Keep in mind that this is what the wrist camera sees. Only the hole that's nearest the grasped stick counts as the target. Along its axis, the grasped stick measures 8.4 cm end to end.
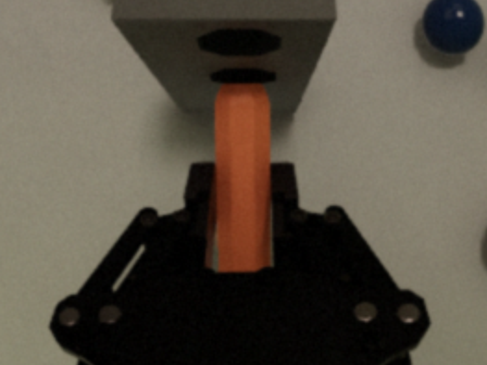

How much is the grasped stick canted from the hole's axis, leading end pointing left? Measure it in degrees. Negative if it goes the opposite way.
+1
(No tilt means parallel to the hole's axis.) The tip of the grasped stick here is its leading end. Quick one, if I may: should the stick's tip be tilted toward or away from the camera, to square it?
Away
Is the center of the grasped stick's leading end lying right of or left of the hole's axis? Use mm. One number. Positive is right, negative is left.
-0.3
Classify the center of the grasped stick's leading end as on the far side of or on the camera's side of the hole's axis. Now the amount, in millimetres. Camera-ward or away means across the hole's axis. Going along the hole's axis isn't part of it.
Unclear from this view: somewhere between 11.0 mm to the camera's side and 0.0 mm. I'd look again from closer, or from another side.
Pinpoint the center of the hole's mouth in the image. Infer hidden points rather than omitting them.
[242, 77]
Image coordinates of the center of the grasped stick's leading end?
[242, 83]
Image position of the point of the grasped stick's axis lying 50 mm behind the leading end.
[244, 223]
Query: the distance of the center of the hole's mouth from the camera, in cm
16.5 cm
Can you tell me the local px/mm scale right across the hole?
2.8
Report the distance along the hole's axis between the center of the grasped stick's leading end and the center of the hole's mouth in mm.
2.9 mm
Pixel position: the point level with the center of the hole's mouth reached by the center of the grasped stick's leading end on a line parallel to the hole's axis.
[242, 75]
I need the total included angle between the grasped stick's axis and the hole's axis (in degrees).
14 degrees
